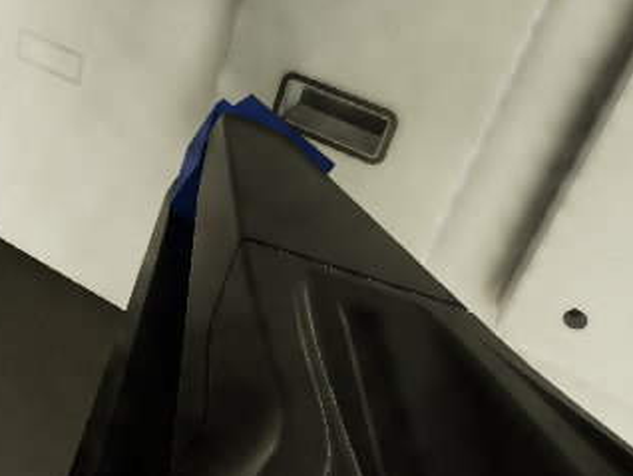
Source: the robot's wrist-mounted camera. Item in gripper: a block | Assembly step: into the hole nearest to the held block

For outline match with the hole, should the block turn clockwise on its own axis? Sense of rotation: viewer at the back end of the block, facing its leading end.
No
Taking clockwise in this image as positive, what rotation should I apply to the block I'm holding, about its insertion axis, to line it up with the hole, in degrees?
-18°
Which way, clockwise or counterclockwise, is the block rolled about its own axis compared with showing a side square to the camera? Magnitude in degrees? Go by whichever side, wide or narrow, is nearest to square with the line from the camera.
9 degrees counterclockwise
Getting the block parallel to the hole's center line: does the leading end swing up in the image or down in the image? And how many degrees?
3 degrees down
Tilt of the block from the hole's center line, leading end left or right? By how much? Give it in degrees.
1 degree right
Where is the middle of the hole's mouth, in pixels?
x=331, y=118
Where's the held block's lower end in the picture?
x=282, y=142
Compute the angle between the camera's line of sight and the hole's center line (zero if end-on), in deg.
23
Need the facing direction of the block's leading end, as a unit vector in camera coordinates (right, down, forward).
[0.46, -0.32, 0.83]
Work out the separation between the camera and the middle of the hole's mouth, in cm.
12.2 cm
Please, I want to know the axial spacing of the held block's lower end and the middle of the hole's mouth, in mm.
16.8
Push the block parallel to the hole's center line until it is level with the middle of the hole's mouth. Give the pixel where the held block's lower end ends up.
x=314, y=116
